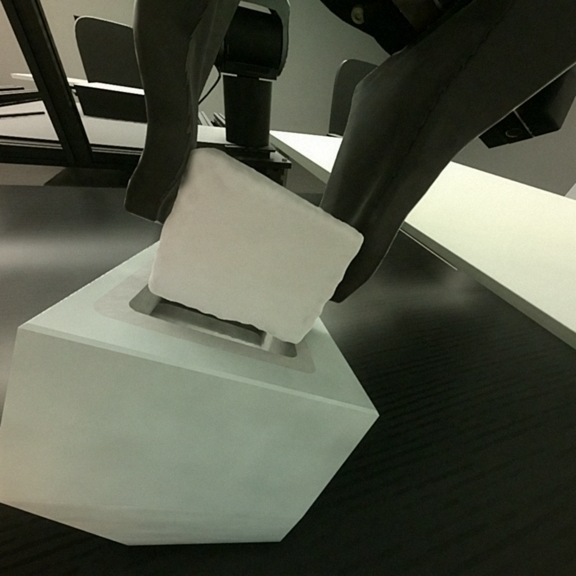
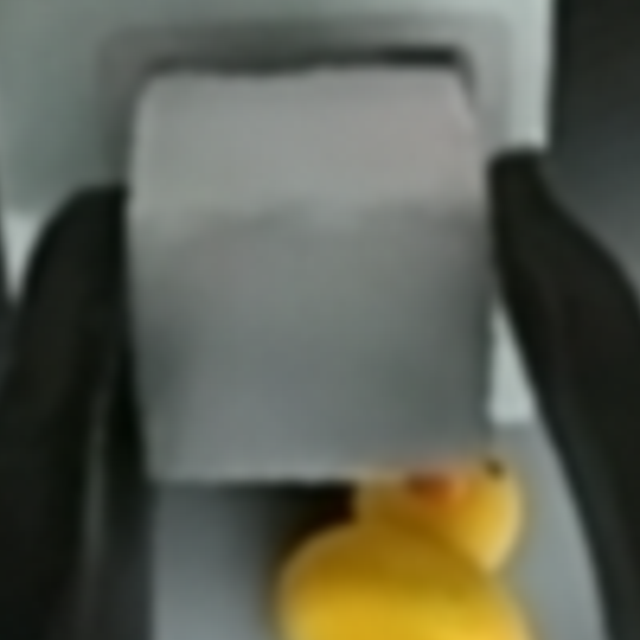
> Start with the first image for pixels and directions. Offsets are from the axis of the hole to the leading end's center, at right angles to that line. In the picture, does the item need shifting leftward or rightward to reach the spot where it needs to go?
It needs shifting leftward.

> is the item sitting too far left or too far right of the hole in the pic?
too far right

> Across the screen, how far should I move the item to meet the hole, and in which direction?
1.0 mm to the left

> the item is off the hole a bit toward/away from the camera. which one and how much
toward, 1.7 mm

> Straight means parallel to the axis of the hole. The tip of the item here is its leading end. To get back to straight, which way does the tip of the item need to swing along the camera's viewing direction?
Toward the camera

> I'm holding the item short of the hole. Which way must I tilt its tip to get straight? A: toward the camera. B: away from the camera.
A

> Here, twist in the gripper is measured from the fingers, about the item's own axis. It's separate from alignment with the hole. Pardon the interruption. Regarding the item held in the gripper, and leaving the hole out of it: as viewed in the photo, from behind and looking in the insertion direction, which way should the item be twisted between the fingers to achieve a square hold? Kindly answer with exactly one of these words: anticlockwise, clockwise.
anticlockwise
